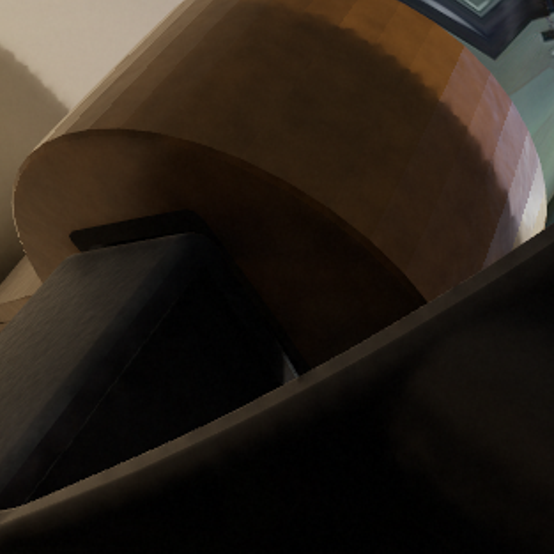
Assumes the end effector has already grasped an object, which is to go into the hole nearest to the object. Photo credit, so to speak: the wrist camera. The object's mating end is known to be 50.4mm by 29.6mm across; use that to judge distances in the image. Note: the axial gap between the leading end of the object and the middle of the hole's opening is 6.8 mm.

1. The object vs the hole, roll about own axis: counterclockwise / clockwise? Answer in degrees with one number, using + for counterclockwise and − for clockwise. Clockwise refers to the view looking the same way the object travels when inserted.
-1
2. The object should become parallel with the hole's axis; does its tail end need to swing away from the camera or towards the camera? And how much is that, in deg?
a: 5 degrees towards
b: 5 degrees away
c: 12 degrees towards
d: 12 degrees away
b
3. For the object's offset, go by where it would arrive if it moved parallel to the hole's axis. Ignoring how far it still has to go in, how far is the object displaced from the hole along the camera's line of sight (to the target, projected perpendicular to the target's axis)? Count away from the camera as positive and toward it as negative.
-12.1 mm
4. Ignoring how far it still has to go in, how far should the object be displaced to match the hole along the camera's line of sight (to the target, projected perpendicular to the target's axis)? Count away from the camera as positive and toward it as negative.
+12.1 mm
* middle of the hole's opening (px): (221, 343)
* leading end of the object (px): (218, 348)
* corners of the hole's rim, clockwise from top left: (84, 246), (199, 229), (350, 440), (234, 419)
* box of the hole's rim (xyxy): [84, 229, 350, 440]
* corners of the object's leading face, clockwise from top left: (82, 249), (209, 224), (346, 447), (222, 431)
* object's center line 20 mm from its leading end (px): (153, 444)
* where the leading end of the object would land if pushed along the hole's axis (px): (238, 317)
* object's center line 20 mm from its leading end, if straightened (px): (151, 447)
